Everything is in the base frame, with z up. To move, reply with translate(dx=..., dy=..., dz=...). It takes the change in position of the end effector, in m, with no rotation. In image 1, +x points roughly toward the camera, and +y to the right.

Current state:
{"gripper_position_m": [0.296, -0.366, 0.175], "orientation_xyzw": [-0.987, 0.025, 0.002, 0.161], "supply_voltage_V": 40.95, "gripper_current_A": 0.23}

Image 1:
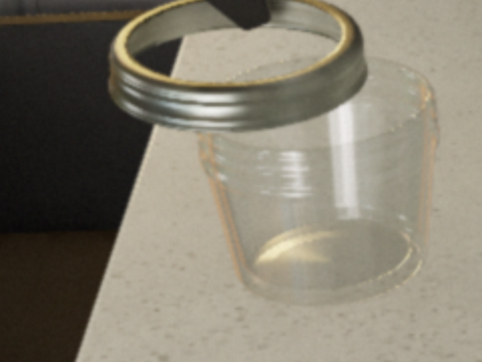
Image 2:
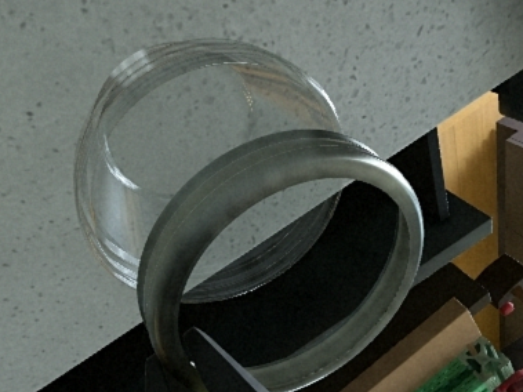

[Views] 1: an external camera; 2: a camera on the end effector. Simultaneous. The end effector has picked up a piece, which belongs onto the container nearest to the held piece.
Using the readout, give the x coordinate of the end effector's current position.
0.296

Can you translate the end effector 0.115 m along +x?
translate(dx=0.115, dy=0.000, dz=0.000)

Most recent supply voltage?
40.95 V
